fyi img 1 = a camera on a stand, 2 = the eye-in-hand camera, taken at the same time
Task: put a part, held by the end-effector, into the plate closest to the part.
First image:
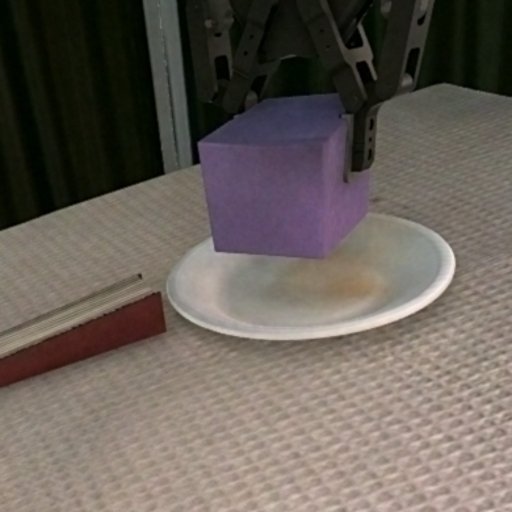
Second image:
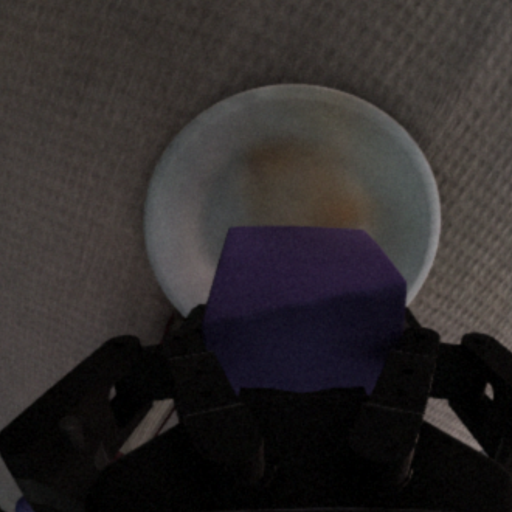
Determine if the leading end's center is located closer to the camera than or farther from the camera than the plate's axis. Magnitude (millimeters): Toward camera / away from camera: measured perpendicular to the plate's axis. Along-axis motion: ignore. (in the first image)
10 mm closer
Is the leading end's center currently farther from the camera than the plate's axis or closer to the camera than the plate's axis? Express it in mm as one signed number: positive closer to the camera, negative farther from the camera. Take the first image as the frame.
10
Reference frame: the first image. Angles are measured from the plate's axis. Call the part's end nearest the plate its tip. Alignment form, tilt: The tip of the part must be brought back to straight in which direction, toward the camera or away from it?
The tip must be brought back 2° toward the camera.
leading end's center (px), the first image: (292,232)
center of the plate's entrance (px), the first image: (299,267)
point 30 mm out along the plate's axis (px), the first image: (297,223)
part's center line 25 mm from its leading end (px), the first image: (288,195)
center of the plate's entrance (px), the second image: (289,244)
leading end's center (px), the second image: (294,287)
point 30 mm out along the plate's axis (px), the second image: (291,271)
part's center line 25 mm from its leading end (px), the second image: (295,319)
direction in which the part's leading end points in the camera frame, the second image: [0.01, -0.52, 0.85]
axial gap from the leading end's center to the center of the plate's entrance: 29 mm
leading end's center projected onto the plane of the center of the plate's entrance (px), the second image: (292,260)
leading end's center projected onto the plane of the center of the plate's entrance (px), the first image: (294,274)
